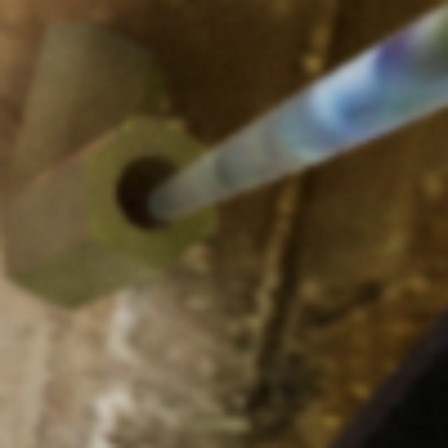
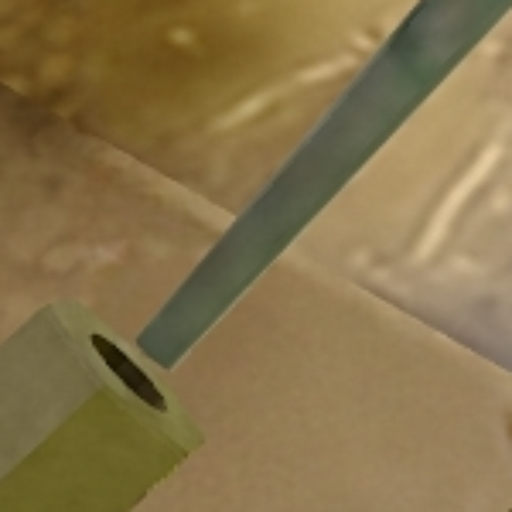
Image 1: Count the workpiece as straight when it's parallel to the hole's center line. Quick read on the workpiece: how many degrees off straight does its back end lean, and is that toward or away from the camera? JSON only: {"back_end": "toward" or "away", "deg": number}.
{"back_end": "toward", "deg": 6}

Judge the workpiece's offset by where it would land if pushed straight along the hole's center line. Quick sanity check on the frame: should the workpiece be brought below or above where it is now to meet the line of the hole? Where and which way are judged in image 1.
Above

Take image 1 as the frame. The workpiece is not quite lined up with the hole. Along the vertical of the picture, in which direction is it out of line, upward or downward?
Downward

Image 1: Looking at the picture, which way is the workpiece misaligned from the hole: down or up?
Down
